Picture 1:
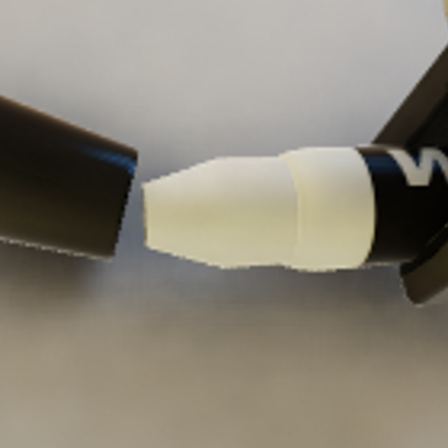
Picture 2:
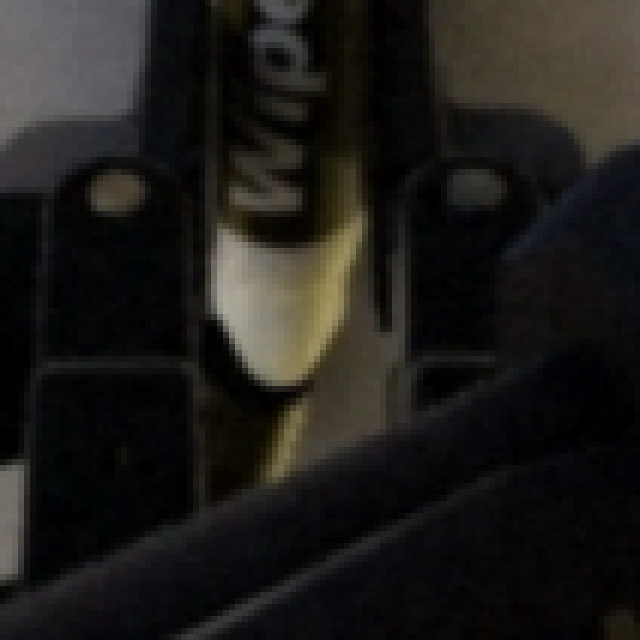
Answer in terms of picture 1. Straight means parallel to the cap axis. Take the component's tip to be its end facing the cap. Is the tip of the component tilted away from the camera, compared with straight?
No

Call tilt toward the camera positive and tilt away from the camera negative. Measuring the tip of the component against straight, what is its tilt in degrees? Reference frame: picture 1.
+2.8°

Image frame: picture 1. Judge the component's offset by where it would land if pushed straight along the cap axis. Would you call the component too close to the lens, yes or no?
Yes

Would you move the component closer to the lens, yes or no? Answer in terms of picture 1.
No

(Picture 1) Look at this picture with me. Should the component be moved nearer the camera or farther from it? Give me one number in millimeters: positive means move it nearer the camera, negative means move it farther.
-3 mm

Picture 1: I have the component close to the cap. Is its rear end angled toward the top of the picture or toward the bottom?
Top
